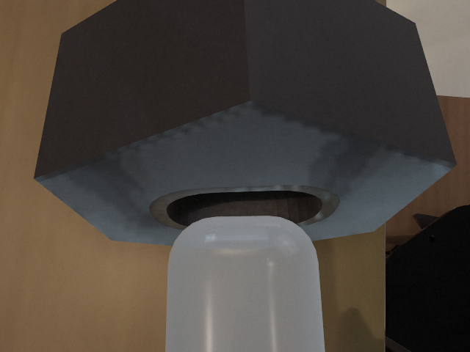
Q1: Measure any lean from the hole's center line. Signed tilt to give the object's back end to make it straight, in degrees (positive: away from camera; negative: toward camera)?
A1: -8°
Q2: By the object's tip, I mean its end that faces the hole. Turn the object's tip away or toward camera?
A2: away
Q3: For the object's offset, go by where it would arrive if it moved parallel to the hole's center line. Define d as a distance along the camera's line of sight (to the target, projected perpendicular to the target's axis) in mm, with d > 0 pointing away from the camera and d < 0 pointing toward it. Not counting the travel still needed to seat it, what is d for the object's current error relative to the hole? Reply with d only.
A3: 1.9
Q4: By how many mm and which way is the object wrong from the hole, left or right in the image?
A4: 0.7 mm left
